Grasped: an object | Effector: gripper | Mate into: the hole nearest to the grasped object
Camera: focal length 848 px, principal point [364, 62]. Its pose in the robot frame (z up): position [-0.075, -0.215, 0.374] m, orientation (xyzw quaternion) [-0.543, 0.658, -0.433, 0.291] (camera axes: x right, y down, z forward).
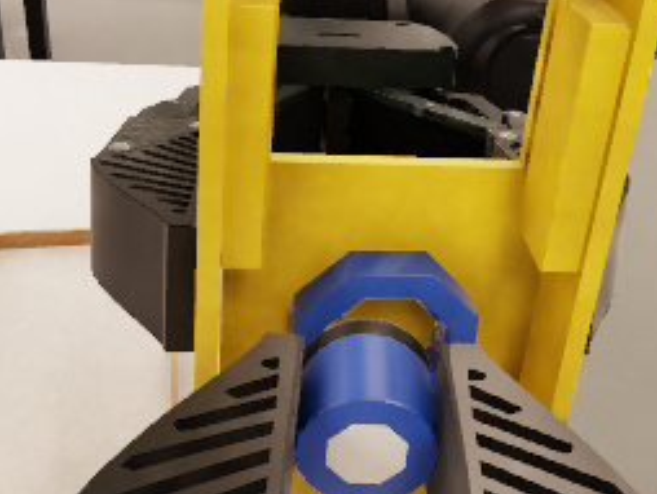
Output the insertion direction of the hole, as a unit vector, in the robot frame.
[0.99, -0.14, -0.09]

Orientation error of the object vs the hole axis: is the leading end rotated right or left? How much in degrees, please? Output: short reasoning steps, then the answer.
Leading end at [364, 361]
10 mm back along its center line: [365, 406]
If it were straight, that would be at [371, 405]
The difference has a component of 6.1 px left
At about 6.22 px/mm, that's 6.1 / 6.22 = 1.0 mm
Its tail end leans asin(1.0 / 10) = 6° that way, so its leading end points right
=> Right, 6°

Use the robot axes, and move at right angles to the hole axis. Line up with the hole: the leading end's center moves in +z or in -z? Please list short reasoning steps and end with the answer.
Move right ≈ 3.8 mm, along [-0.11, -0.97, 0.22]
Move away from the camera ≈ 12.9 mm, along [-0.11, -0.21, -0.97]
z: 3.8 × 0.22 + 12.9 × -0.97 = -11.7 mm
=> -z

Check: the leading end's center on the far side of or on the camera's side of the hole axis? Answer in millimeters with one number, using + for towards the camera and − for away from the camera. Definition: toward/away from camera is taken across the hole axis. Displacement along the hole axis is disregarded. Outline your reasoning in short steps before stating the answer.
Leading end at [364, 361], hole at [384, 351]
Gap along the axis ≈ 15.7 mm
Pushed straight in, it lands at [355, 302]
Its miss has a component of 53.4 px towards the camera
Scale that way ≈ 4.13 px/mm
Offset = 53.4 / 4.13 = 12.9 mm
=> 12.9

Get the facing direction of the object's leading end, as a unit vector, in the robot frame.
[0.97, -0.23, -0.07]

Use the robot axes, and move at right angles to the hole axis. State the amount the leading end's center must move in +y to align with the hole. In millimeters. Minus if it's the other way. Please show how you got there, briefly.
Move right ≈ 3.8 mm, along [-0.11, -0.97, 0.22]
Move away from the camera ≈ 12.9 mm, along [-0.11, -0.21, -0.97]
y: 3.8 × -0.97 + 12.9 × -0.21 = -6.4 mm
=> -6.4

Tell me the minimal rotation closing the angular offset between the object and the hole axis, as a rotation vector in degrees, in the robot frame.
[1, 1, 6]

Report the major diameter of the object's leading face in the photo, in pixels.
122 px

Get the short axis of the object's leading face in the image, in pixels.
94 px

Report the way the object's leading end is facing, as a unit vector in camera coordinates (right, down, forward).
[-0.02, -0.39, 0.92]

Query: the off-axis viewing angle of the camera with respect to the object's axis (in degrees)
43°

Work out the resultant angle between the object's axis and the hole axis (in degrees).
6°
